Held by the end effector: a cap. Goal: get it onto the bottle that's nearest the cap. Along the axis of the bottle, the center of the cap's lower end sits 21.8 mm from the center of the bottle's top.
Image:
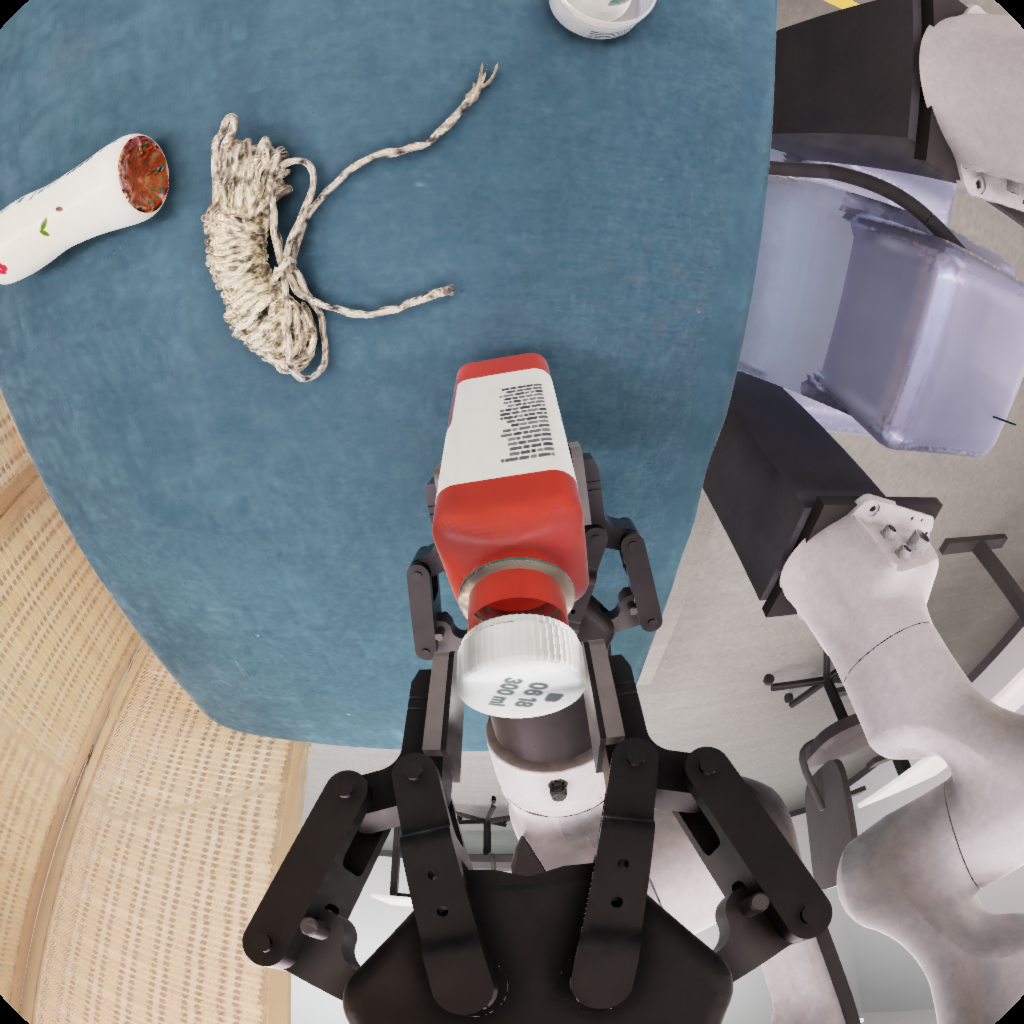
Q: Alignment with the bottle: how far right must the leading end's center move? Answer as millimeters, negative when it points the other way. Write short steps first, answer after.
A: Leading end at (519, 647), bottle at (516, 601)
Gap along the axis ≈ 21.8 mm
Pushed straight on, it lands at (517, 598)
Its miss has a component of 0.5 px right
Scale that way ≈ 2.77 px/mm
Offset = 0.5 / 2.77 = 0.2 mm
Final answer: -0.2
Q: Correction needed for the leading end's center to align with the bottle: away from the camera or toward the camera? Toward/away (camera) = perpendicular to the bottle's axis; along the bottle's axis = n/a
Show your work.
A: Leading end at (519, 647), bottle at (516, 601)
Gap along the axis ≈ 21.8 mm
Pushed straight on, it lands at (517, 598)
Its miss has a component of 3.7 px toward the camera
Scale that way ≈ 1.79 px/mm
Offset = 3.7 / 1.79 = 2.1 mm
Final answer: Away
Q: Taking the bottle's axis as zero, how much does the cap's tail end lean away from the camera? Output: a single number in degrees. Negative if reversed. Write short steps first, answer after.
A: If it were straight, the cap would be seen about 55° from end-on
It's seen about 58° from end-on
Its tail end leans 58 - 55 = 3° away from the camera, so its leading end points toward the camera
Final answer: 3
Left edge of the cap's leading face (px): (460, 650)
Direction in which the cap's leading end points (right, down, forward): [-0.04, -0.66, 0.75]
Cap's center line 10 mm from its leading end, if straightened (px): (520, 673)
